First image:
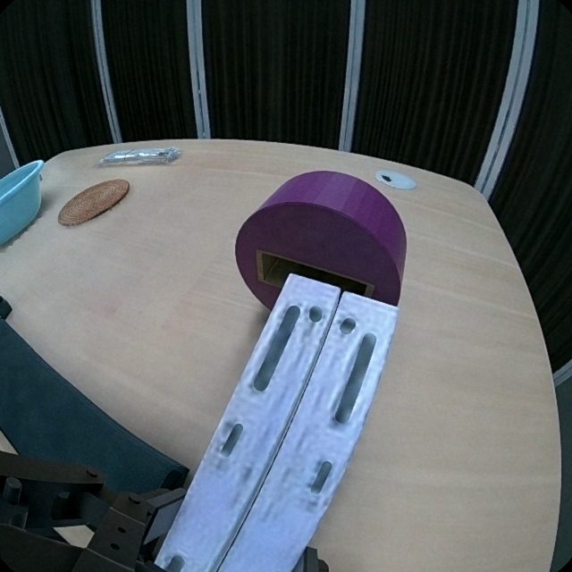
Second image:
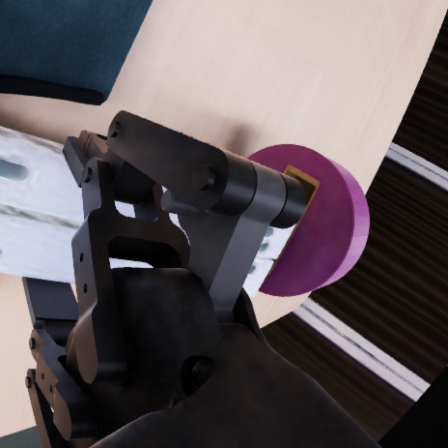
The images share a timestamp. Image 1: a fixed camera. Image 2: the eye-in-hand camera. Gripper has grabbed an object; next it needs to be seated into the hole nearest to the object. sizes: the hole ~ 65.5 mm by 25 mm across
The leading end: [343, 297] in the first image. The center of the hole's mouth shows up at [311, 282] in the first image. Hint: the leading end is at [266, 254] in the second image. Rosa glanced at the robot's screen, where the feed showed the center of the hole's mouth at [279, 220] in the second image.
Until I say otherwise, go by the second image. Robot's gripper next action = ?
Swing the object's rear end 9° down in the image and 13° toward the camera, pivoting on its leading end. Move the object 23.1 mm up in the image and 4.6 mm toward the camera. Then push it straight in.
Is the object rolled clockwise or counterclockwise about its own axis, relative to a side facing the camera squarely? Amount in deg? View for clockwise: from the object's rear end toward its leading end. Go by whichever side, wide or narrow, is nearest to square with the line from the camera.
clockwise, 27°
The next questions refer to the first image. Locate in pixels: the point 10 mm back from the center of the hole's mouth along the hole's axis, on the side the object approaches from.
[305, 293]
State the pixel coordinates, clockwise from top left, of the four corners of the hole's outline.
[261, 252], [368, 284], [358, 311], [263, 280]
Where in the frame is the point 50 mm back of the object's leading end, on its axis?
[309, 384]
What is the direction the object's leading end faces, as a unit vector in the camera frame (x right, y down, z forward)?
[0.39, -0.83, 0.40]
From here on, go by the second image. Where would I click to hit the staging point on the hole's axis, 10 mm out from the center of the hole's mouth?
[272, 219]
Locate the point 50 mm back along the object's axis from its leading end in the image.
[209, 244]
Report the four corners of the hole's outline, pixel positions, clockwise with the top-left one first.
[287, 169], [316, 186], [270, 269], [245, 250]
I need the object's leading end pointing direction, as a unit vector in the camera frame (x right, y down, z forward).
[0.72, 0.21, 0.66]
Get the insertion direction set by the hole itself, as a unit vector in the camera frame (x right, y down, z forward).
[0.55, 0.08, 0.83]
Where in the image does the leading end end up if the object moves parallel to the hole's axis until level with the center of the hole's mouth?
[274, 253]
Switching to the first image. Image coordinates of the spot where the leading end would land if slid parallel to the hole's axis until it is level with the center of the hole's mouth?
[348, 283]
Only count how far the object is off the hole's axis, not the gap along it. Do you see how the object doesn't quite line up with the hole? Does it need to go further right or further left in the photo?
It needs to go further left.
